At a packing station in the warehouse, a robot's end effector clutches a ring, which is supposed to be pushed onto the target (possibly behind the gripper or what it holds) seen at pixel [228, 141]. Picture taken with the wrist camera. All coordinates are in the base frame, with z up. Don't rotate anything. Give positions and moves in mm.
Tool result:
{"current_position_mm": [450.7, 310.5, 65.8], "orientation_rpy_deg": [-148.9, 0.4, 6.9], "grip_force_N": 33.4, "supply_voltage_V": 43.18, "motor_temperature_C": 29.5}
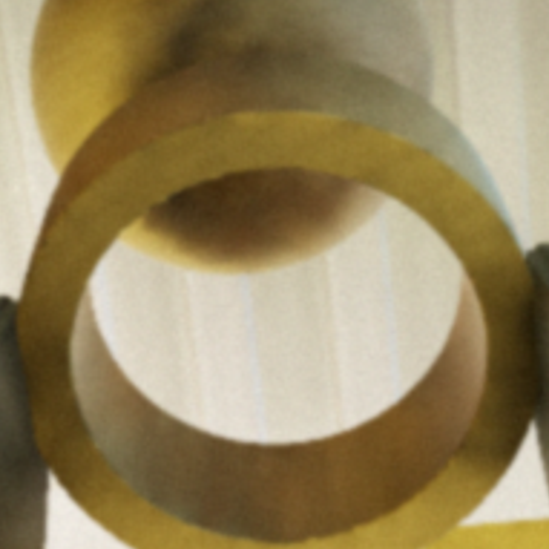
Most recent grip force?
33.4 N

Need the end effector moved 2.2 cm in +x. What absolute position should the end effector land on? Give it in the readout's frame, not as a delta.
[472.7, 310.5, 65.8]
